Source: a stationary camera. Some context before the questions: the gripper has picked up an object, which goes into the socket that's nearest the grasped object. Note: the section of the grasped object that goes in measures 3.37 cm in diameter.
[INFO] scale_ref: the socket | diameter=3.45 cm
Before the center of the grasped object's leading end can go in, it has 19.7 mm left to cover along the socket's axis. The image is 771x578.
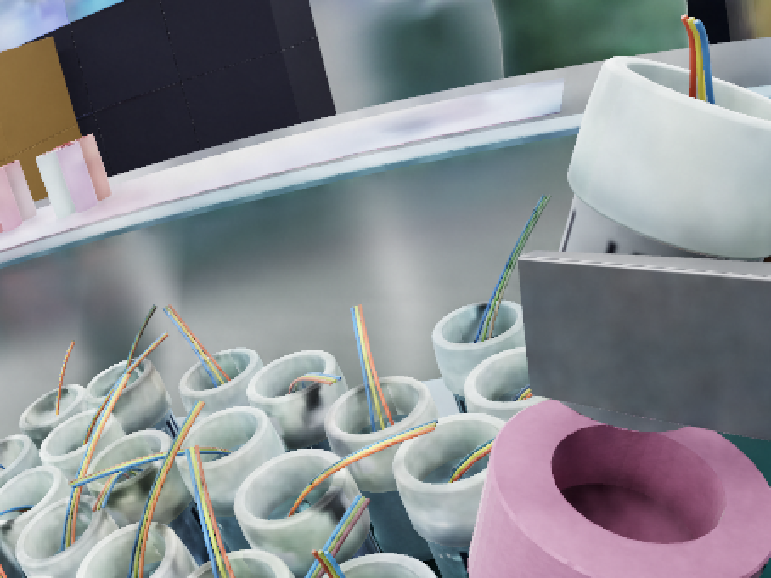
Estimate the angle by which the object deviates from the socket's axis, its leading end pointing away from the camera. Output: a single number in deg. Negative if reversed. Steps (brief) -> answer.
If it were straight, the object would be seen about 60° from end-on
It's seen about 59° from end-on
Its tail end leans 60 - 59 = 1° toward the camera, so its leading end points away from the camera
So: 1
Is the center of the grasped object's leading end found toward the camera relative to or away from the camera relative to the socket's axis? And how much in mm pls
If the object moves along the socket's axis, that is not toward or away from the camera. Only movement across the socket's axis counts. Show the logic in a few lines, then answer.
Leading end at [618, 374], socket at [640, 479]
Gap along the axis ≈ 19.7 mm
Pushed straight in, it lands at [592, 459]
Its miss has a component of 3.5 px away from the camera
Scale that way ≈ 3.12 px/mm
Offset = 3.5 / 3.12 = 1.1 mm
So: away, 1.1 mm
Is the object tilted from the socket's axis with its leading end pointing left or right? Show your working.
Leading end at [618, 374]
50 mm back along its center line: [709, 105]
If it were straight, that would be at [701, 101]
The difference has a component of 9.2 px right
At about 6.5 px/mm, that's 9.2 / 6.5 = 1.4 mm
Its tail end leans asin(1.4 / 50) = 2° that way, so its leading end points left
So: left
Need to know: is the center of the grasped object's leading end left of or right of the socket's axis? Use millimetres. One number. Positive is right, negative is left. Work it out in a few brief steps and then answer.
Leading end at [618, 374], socket at [640, 479]
Gap along the axis ≈ 19.7 mm
Pushed straight in, it lands at [592, 459]
Its miss has a component of 52.2 px left
Scale that way ≈ 5.25 px/mm
Offset = 52.2 / 5.25 = 9.9 mm
So: -9.9
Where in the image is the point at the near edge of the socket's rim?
[623, 537]
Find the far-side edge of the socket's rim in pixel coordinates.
[653, 431]
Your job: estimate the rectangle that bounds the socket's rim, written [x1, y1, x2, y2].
[551, 424, 726, 543]
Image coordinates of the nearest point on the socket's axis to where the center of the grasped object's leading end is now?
[670, 395]
